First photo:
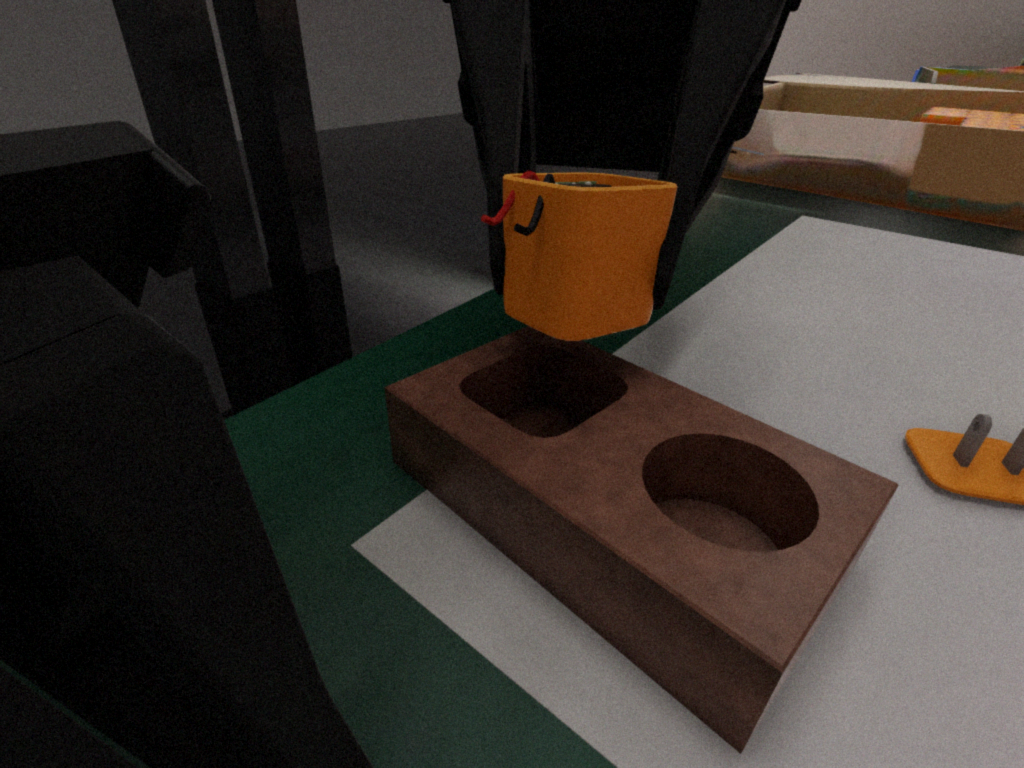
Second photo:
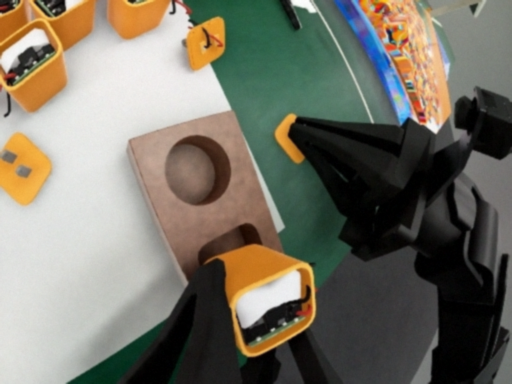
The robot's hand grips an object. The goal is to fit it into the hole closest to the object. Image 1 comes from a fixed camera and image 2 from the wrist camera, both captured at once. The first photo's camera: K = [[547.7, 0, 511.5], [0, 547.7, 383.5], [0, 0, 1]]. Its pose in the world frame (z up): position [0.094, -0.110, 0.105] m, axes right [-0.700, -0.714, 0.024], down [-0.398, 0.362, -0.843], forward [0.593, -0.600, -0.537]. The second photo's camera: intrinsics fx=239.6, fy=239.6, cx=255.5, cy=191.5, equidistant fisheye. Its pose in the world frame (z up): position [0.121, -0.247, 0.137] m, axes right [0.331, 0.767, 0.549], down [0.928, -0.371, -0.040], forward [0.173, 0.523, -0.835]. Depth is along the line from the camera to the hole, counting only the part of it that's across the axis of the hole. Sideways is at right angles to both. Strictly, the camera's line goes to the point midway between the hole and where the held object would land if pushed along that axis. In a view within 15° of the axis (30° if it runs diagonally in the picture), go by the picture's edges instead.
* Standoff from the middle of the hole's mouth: 17.0 mm

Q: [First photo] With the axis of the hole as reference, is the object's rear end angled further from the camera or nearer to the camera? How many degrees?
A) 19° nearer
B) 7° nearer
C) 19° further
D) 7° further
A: D

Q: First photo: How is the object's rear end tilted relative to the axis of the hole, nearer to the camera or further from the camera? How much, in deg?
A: 7° further
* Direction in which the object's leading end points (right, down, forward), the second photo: [-0.50, -0.07, 0.87]
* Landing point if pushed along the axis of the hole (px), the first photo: [570, 374]
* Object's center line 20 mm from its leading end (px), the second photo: [258, 296]
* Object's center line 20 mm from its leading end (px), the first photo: [583, 240]

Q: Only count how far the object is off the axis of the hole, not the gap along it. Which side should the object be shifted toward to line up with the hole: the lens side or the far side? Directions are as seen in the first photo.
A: the lens side

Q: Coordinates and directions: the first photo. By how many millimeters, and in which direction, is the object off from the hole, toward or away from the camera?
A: 6.8 mm away from the camera
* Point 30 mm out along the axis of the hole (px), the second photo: [269, 276]
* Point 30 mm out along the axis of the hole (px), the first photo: [551, 279]
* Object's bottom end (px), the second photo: [236, 278]
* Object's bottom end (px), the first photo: [575, 318]

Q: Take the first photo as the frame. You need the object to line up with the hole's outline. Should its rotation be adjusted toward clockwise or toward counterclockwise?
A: It should be adjusted toward counterclockwise.
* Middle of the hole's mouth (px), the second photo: [236, 262]
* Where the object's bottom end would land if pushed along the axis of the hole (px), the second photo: [220, 269]
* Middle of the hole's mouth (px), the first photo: [544, 385]
